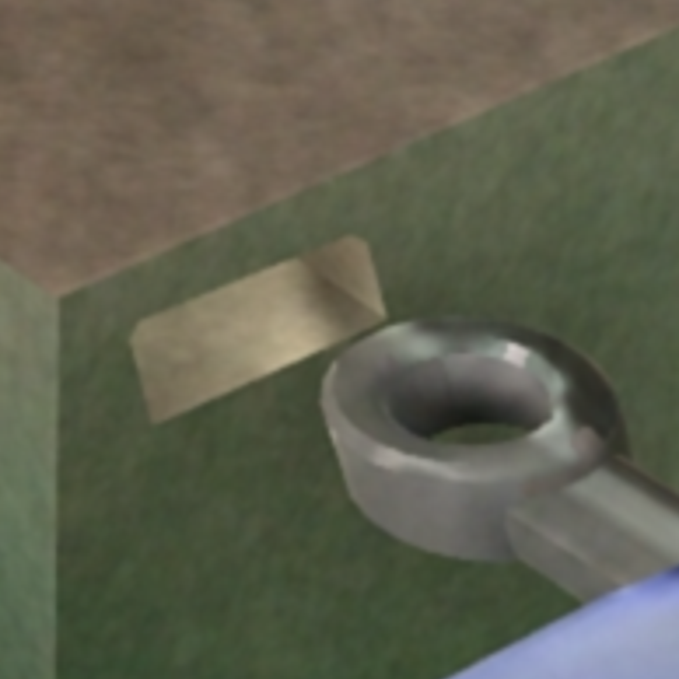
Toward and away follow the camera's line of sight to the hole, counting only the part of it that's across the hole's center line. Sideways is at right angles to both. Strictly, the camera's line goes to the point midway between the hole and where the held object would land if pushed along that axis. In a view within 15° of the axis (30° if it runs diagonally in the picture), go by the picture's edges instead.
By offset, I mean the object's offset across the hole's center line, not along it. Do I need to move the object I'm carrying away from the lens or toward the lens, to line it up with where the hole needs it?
I need to move it away from the lens.
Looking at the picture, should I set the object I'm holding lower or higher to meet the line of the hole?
lower
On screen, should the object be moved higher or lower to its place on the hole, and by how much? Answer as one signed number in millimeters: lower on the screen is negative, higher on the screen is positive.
-2 mm
